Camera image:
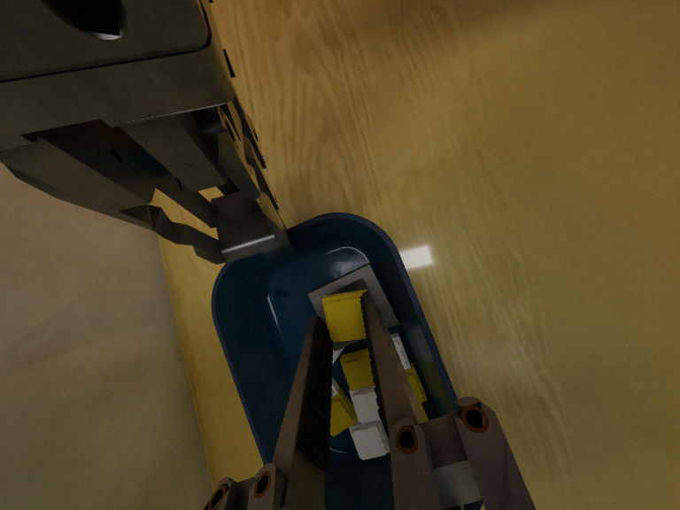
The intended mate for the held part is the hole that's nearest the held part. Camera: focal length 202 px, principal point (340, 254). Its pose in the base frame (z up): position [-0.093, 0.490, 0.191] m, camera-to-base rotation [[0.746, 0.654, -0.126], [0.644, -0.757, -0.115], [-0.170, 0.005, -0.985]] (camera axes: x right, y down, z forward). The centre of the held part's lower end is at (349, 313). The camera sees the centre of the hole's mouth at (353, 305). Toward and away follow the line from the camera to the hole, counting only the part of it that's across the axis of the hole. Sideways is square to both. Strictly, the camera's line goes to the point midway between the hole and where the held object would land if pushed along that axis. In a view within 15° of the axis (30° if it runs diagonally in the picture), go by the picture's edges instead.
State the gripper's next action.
Twist the held part 16° counterclockwise, as seen from its back end. Then guide it straight in.
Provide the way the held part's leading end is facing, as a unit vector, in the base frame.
[0.00, 0.02, -1.00]
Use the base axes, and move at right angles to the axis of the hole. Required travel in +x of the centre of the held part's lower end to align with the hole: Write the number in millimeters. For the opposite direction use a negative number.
0.7
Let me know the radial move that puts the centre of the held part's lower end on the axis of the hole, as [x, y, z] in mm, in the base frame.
[0.7, -1.6, 0.0]
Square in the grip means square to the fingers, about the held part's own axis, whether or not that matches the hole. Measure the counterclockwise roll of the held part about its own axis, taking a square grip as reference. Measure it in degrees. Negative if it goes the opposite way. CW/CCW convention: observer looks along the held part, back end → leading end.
-17
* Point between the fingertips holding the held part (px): (346, 317)
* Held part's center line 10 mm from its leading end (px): (347, 318)
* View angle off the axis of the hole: 15°
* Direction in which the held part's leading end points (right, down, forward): [0.18, -0.02, 0.98]
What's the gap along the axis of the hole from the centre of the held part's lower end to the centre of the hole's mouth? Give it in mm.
Hard to tell from this far: probably 16 to 36 mm. A closer look would help.
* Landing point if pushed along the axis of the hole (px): (353, 303)
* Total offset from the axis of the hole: 1.7 mm
